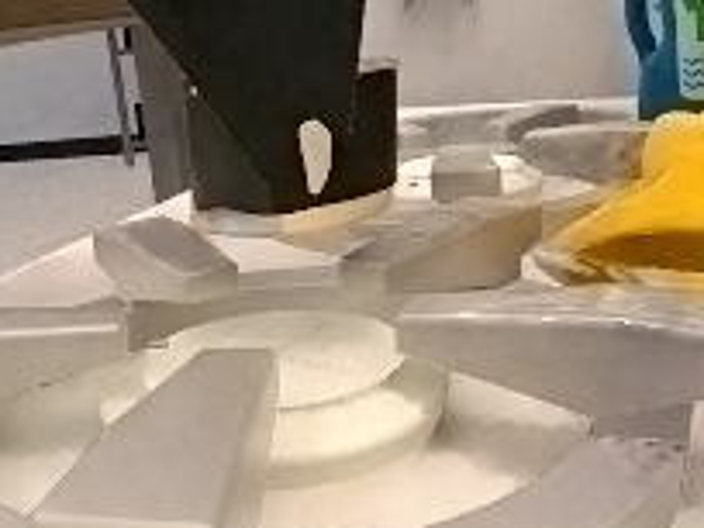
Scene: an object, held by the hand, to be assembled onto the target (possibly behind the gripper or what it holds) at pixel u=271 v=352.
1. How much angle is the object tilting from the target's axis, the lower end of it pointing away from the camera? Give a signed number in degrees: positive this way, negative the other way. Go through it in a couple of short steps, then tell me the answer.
If it were straight, the object would be seen about 78° from end-on
It's seen about 79° from end-on
Its upper end leans 79 - 78 = 1° away from the camera, so its lower end points towards the camera
So: -1

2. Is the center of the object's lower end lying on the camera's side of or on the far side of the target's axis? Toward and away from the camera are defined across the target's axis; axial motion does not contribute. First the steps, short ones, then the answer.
Lower end at (292, 218), target at (271, 352)
Gap along the axis ≈ 19.0 mm
Pushed straight on, it lands at (302, 331)
Its miss has a component of 18.0 px away from the camera
Scale that way ≈ 2.08 px/mm
Offset = 18.0 / 2.08 = 8.7 mm
So: Far side

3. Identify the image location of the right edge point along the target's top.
(408, 340)

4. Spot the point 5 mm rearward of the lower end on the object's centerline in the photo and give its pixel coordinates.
(288, 187)

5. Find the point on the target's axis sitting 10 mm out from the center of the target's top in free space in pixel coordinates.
(266, 290)
